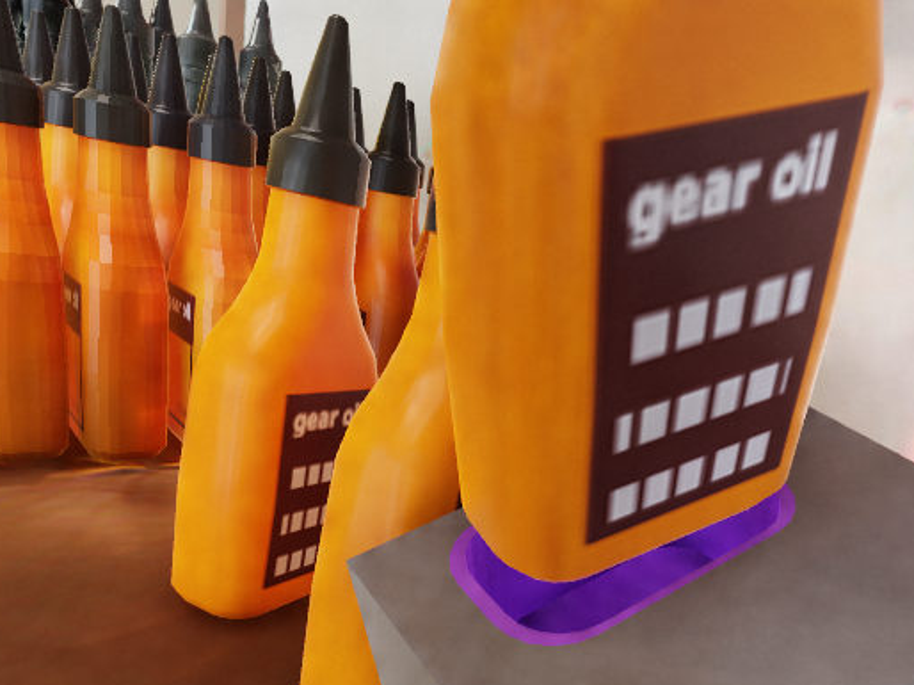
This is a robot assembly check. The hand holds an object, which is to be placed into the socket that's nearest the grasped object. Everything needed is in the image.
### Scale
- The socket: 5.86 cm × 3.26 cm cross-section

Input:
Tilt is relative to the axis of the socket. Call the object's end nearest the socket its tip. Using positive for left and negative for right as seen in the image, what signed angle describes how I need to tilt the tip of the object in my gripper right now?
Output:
-3.2°
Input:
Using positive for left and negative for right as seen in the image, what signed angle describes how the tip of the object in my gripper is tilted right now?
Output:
3.2°
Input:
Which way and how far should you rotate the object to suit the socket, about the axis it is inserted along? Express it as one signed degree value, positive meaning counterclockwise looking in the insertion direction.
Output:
+4.5°
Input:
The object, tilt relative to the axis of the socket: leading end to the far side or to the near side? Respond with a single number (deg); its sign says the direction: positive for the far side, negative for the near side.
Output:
1.3
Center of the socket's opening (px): (626, 525)
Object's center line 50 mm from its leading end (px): (652, 214)
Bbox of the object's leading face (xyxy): [475, 426, 770, 586]
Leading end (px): (627, 497)
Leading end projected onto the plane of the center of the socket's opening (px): (626, 527)
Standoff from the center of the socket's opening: 6.8 mm
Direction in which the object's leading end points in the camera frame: [0.00, 0.75, 0.66]
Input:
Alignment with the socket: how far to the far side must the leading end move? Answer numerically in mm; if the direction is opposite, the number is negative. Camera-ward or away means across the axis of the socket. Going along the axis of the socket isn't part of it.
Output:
0.4
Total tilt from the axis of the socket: 3.5 degrees
